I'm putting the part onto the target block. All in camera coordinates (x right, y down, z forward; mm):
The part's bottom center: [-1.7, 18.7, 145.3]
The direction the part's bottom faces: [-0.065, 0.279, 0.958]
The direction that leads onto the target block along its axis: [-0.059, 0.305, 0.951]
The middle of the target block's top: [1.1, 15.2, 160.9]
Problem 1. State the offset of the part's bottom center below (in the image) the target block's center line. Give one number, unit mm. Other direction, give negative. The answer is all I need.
8.1
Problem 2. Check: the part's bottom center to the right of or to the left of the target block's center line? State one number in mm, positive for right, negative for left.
-3.6
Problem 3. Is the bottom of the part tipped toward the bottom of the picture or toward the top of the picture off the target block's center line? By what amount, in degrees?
Up, 2°
